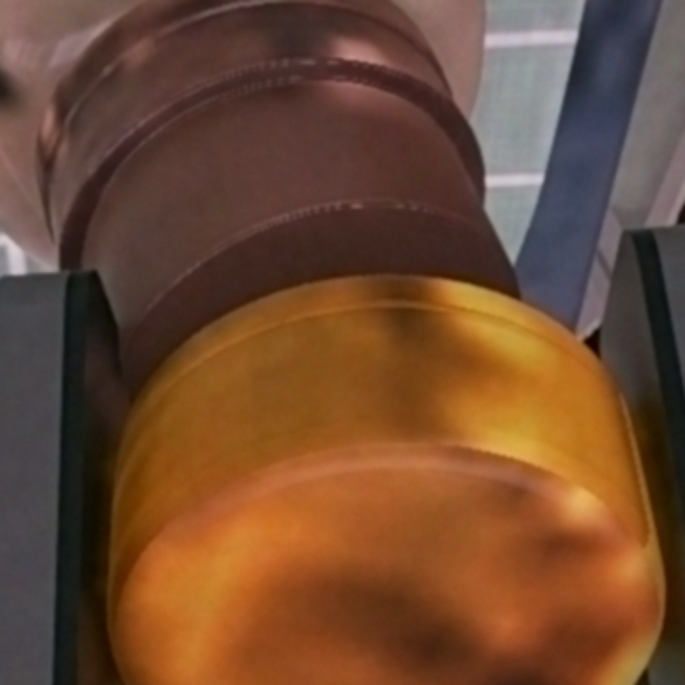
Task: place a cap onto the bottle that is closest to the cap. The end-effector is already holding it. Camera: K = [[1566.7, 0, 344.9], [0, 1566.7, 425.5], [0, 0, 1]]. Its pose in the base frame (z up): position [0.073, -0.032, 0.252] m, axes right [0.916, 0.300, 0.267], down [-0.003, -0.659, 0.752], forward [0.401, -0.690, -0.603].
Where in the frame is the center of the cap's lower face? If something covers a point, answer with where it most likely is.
(375, 479)

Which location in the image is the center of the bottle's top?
(325, 364)

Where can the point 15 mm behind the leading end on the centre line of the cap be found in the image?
(387, 629)

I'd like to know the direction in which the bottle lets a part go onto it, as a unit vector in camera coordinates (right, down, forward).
[-0.27, -0.75, 0.60]

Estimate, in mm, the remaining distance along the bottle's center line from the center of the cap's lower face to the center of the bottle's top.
12.7 mm

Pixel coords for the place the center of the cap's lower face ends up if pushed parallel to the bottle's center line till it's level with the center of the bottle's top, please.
(332, 360)

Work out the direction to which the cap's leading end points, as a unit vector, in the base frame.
[0.26, -0.08, -0.96]

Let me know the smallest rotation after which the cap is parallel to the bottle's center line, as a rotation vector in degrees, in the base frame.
[4, 15, 0]

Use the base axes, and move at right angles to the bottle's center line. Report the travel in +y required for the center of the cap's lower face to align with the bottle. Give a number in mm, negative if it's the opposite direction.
-0.5

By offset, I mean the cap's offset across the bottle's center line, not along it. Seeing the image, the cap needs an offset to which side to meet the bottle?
The left

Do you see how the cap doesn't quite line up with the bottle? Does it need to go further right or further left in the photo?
It needs to go further left.

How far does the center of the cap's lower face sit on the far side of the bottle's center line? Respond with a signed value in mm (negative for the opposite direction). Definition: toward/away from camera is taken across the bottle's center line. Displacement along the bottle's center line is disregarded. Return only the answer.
-0.1

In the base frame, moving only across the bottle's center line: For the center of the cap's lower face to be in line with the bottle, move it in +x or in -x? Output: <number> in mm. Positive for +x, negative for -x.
-0.5

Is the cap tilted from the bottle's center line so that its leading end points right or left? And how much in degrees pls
right, 11 deg

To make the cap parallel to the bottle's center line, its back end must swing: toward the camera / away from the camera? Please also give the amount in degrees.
away, 12 deg
